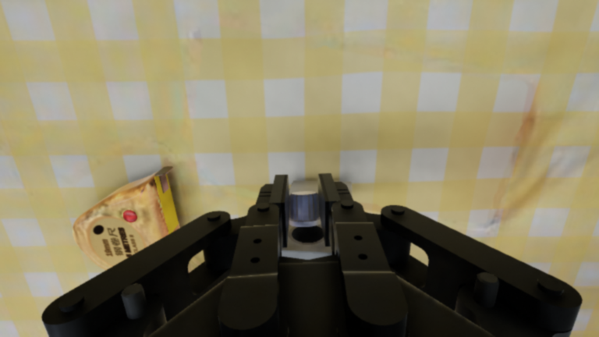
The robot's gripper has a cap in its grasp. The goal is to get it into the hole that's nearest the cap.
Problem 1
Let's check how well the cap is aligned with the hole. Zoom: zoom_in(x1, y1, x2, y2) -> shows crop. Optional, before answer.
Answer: zoom_in(240, 170, 340, 270)
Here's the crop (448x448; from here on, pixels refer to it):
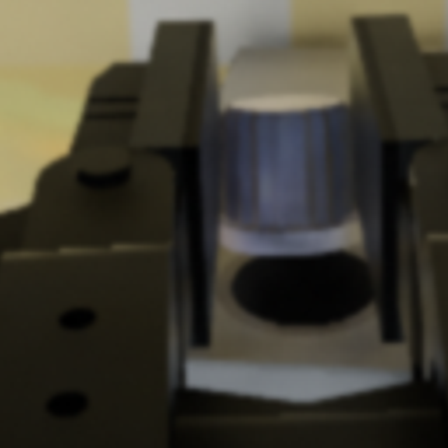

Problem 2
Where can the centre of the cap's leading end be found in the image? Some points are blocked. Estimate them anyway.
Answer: (290, 238)

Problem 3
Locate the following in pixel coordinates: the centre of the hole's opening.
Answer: (304, 283)

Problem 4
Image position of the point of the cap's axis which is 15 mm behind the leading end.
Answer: (285, 113)

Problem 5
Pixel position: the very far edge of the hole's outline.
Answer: (303, 245)

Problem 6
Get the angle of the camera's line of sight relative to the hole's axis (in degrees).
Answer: 58°

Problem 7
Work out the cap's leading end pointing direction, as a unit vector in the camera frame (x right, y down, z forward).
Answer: [0.04, 1.00, 0.05]

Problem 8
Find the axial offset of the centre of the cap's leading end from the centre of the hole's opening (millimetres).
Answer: 6.5 mm

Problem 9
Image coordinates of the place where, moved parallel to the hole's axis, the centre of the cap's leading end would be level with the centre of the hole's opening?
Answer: (292, 284)

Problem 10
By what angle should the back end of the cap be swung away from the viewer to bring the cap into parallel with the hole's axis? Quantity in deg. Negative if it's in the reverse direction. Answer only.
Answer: -17

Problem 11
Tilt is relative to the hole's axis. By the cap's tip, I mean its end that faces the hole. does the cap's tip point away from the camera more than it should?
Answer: no

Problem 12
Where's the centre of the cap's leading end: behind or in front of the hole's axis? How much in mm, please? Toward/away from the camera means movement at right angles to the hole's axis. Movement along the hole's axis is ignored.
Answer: In front, 0.1 mm

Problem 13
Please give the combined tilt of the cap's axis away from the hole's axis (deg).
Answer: 17°
